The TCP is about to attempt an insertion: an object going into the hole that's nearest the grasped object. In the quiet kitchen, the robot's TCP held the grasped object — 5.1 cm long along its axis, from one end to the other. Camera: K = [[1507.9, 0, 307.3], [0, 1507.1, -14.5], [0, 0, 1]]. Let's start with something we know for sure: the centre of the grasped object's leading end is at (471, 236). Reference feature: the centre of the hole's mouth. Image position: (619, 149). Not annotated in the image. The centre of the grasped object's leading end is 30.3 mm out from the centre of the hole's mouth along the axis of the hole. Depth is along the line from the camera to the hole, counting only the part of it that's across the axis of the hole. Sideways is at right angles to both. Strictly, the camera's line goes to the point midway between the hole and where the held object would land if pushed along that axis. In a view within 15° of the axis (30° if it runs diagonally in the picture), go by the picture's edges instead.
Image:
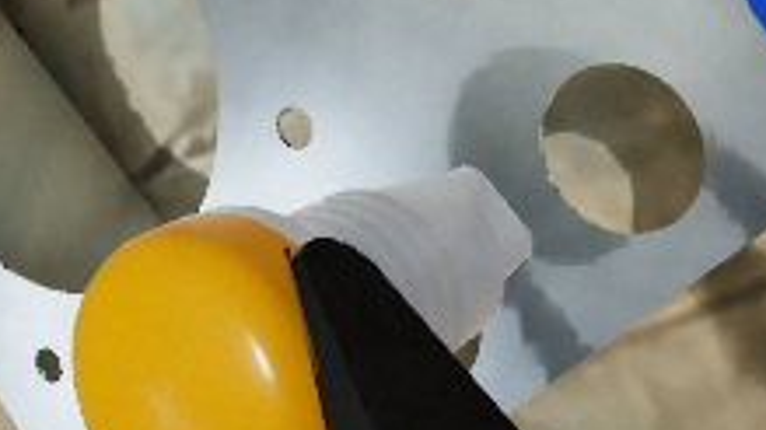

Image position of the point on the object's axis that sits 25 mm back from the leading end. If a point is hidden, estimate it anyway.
(341, 308)

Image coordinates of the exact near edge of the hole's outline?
(689, 107)

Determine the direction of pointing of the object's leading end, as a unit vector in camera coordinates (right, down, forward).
[0.58, -0.14, 0.80]

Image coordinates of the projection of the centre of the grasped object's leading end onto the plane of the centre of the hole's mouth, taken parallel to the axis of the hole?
(587, 166)

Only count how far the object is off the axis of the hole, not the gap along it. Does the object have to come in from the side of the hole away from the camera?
Yes

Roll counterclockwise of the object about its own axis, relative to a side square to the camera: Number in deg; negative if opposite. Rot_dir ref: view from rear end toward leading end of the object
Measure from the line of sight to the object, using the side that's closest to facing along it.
11

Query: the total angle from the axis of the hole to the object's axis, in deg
1
